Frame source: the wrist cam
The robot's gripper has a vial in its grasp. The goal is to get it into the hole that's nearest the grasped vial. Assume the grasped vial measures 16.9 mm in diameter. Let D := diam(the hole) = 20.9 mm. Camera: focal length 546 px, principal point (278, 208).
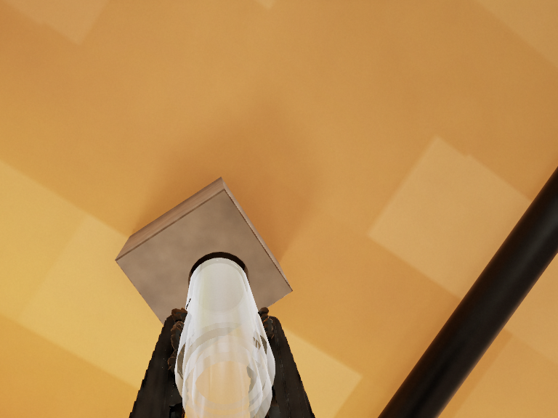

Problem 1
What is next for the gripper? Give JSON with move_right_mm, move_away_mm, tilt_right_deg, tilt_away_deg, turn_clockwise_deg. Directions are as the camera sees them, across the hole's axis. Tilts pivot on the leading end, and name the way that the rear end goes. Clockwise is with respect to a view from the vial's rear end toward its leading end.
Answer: {"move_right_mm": 0.2, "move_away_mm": 6.3, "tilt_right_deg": 0, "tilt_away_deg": 5, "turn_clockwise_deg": 0}

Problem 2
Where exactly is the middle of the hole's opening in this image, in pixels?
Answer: (219, 281)

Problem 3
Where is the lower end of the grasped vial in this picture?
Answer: (218, 285)

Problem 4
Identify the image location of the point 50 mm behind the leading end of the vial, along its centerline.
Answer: (223, 338)

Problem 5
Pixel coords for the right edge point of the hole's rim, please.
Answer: (250, 278)

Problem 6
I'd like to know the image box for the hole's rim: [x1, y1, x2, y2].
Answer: [187, 251, 250, 311]

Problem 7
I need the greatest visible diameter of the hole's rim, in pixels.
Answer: 63 px

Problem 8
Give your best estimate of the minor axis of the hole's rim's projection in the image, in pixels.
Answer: 59 px

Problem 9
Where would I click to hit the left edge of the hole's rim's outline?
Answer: (187, 285)

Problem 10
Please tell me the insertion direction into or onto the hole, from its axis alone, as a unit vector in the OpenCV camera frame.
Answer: [-0.13, -0.16, 0.98]

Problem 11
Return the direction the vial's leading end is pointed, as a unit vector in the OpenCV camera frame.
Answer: [-0.13, -0.07, 0.99]

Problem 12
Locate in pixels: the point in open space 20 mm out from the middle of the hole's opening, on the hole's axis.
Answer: (221, 301)

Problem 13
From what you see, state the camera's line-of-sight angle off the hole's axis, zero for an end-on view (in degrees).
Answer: 17.0°

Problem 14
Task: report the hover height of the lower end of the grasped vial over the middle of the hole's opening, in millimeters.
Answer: 25 mm

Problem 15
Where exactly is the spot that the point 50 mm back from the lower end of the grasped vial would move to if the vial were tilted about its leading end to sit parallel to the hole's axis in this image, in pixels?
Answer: (225, 359)

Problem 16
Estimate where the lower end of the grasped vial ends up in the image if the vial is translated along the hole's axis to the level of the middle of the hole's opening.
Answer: (217, 264)
